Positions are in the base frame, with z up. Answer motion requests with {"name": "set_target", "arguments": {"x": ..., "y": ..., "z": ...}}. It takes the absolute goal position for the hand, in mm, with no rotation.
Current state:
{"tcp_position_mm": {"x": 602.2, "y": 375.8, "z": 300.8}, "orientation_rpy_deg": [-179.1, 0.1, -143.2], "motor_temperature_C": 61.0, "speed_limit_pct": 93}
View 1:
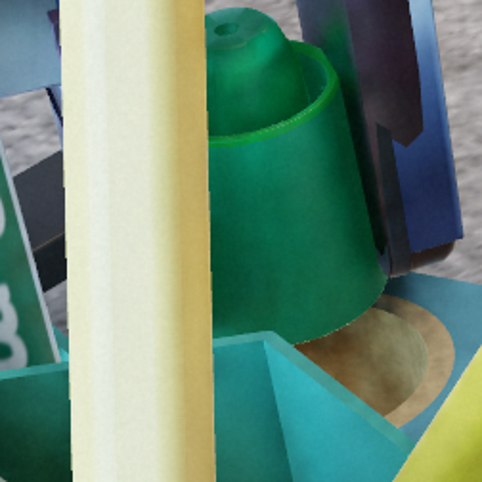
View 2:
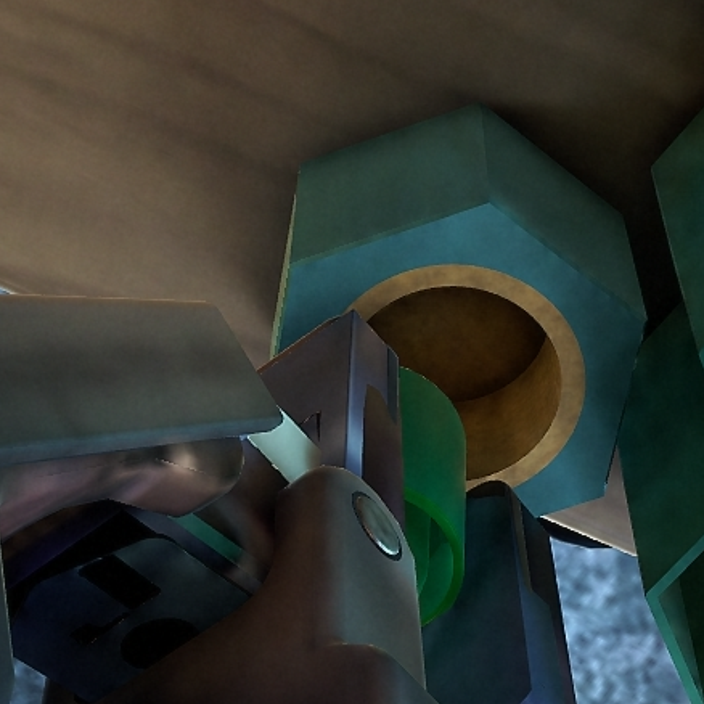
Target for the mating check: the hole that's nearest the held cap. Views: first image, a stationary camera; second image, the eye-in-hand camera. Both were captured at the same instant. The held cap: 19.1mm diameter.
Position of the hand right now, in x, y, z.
{"x": 602.2, "y": 375.8, "z": 300.8}
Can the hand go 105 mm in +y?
{"name": "set_target", "arguments": {"x": 602.2, "y": 480.8, "z": 300.8}}
